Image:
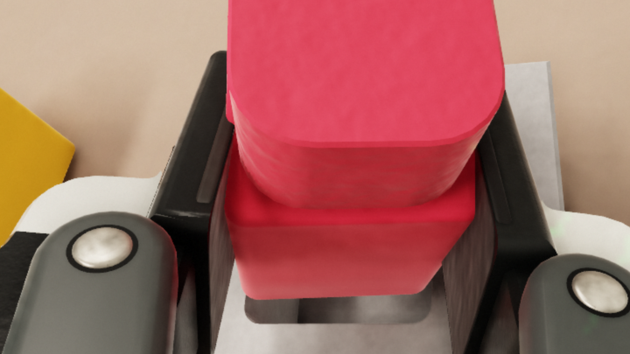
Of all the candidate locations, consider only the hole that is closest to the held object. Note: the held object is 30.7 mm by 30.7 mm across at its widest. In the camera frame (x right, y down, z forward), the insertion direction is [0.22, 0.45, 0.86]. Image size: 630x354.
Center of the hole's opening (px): [339, 231]
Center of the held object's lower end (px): [332, 208]
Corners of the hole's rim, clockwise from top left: [263, 155], [431, 145], [431, 323], [242, 324]
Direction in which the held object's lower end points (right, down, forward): [-0.09, 0.40, 0.91]
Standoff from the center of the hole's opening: 7 mm
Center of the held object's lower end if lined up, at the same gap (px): [329, 216]
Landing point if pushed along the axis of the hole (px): [342, 223]
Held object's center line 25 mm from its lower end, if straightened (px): [287, 139]

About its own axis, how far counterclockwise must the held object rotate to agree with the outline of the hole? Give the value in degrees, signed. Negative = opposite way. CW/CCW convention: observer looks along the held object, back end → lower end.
-6

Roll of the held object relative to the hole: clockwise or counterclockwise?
Counterclockwise

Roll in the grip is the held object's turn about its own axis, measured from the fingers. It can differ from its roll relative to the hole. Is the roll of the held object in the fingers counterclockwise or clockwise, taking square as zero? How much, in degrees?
7° counterclockwise

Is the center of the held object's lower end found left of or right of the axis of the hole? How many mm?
1 mm right

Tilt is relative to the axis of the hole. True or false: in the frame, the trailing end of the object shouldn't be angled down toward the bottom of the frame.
True

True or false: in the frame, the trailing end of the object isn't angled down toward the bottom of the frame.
False

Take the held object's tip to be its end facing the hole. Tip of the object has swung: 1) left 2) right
1

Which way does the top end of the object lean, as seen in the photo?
Right

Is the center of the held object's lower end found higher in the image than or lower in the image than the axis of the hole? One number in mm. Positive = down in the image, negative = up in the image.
-1

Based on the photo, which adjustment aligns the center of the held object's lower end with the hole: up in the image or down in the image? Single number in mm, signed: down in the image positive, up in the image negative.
1
